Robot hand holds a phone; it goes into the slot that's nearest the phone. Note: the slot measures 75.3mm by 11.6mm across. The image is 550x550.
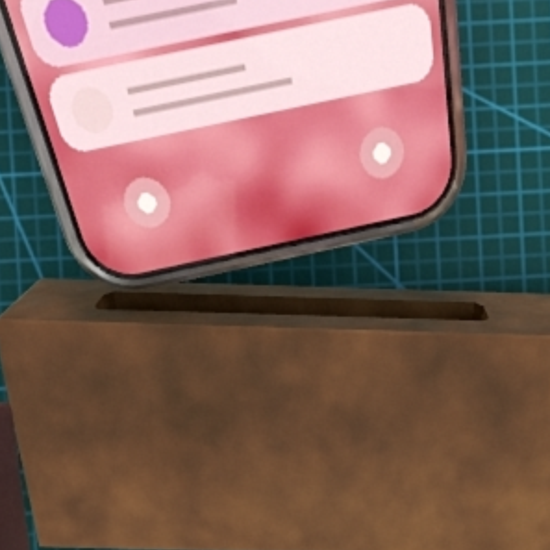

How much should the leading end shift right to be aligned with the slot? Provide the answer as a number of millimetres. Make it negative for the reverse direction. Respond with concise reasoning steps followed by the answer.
Leading end at [278, 256], slot at [293, 305]
Gap along the axis ≈ 8.6 mm
Pushed straight in, it lands at [278, 301]
Its miss has a component of 14.3 px left
Scale that way ≈ 5.11 px/mm
Offset = 14.3 / 5.11 = 2.8 mm
=> +2.8

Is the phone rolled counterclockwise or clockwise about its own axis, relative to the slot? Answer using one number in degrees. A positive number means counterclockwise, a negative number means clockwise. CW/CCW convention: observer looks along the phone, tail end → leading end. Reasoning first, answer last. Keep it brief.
Across its leading end, its midline runs from [118, 290] to [435, 222]
Matched to the slot, that would run from [122, 282] to [440, 229]
So it's rolled about 10° counterclockwise
=> +10

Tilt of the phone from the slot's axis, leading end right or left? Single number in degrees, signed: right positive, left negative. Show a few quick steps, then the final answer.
Leading end at [278, 256]
30 mm back along its center line: [242, 77]
If it were straight, that would be at [275, 74]
The difference has a component of 33.3 px left
At about 5.87 px/mm, that's 33.3 / 5.87 = 5.7 mm
Its tail end leans asin(5.7 / 30) = 11° that way, so its leading end points right
=> +11
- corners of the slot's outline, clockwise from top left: [106, 291], [482, 302], [490, 321], [92, 309]
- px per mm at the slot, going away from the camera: 1.6
